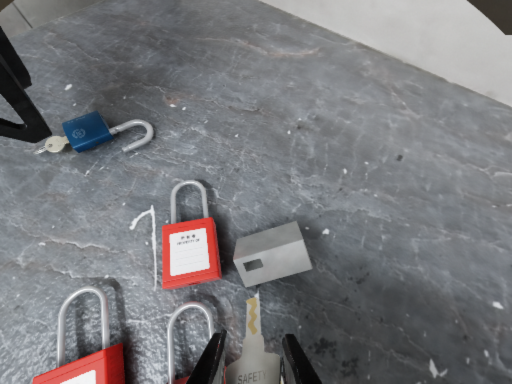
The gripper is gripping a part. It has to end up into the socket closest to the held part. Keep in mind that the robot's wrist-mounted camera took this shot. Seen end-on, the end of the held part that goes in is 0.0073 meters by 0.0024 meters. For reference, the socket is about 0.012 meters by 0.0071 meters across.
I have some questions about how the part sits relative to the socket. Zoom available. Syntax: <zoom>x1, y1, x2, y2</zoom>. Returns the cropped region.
<zoom>170, 240, 310, 380</zoom>
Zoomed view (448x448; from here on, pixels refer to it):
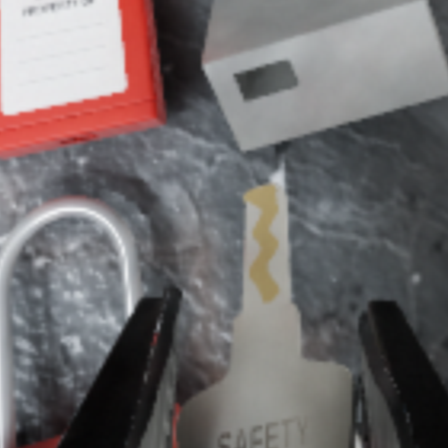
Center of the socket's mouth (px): (266, 80)
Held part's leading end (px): (265, 189)
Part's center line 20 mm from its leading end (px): (264, 297)
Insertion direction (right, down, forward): [0.01, -0.31, 0.95]
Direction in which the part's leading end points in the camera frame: [-0.01, -0.32, 0.95]
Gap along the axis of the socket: 20.3 mm
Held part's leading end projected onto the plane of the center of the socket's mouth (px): (268, 110)
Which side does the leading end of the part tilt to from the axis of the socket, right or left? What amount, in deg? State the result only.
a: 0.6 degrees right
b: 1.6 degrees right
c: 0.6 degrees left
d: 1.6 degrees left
d
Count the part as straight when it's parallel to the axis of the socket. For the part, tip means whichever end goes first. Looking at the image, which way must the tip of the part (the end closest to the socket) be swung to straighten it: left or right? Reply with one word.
right
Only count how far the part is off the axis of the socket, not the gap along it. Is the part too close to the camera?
No.
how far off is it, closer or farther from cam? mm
farther, 7.3 mm
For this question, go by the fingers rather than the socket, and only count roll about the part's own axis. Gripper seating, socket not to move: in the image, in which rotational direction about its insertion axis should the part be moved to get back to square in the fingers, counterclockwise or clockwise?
Clockwise
